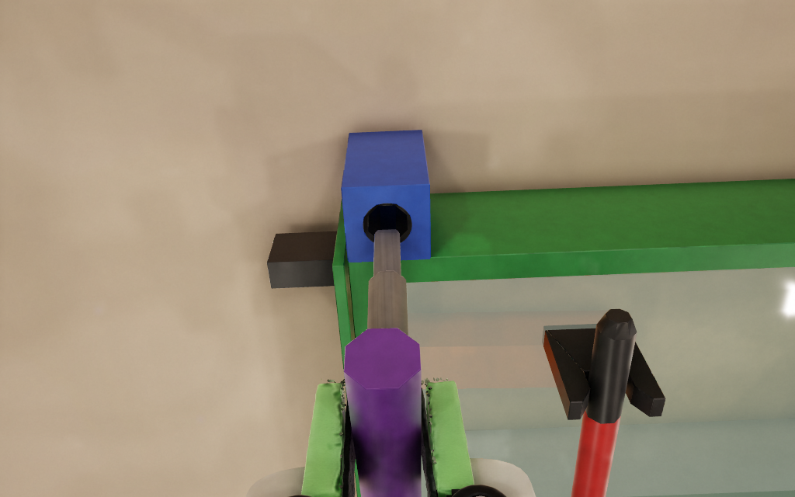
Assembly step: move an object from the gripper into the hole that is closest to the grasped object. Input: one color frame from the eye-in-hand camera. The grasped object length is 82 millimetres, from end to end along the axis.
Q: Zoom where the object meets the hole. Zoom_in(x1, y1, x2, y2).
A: zoom_in(300, 170, 450, 320)
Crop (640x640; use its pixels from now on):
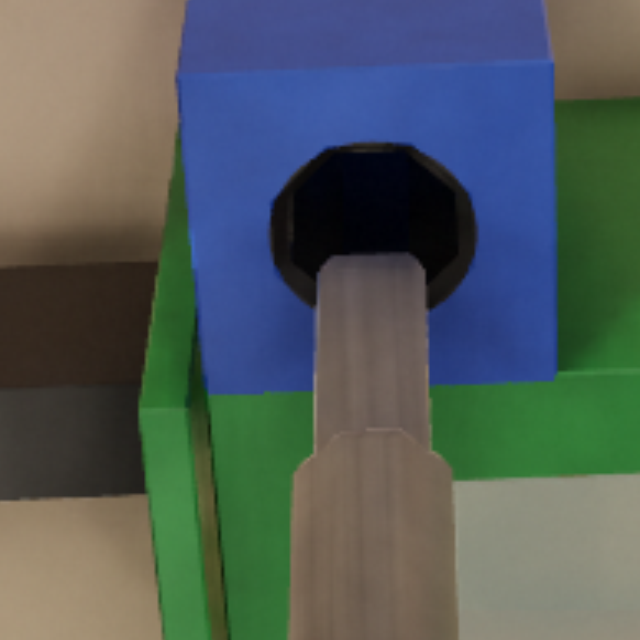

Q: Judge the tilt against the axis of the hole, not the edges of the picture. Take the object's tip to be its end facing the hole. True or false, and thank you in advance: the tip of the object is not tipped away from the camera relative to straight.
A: True

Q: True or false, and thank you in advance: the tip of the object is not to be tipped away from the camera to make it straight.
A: False

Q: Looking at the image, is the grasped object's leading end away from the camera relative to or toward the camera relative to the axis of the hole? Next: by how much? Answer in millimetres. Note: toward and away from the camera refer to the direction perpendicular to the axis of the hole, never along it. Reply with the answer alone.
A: 1.6 mm away

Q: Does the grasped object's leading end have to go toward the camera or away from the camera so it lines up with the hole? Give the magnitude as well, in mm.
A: 1.6 mm toward
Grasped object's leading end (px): (372,282)
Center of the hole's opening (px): (373,235)
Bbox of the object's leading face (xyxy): [324, 246, 420, 318]
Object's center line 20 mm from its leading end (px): (373,474)
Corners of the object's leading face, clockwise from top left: (324,248), (418,246), (420,316), (328,318)
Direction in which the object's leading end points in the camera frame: [-0.02, -0.68, 0.74]
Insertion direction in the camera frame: [-0.02, -0.51, 0.86]
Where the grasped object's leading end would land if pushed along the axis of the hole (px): (372,253)
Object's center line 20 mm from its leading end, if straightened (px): (373,427)
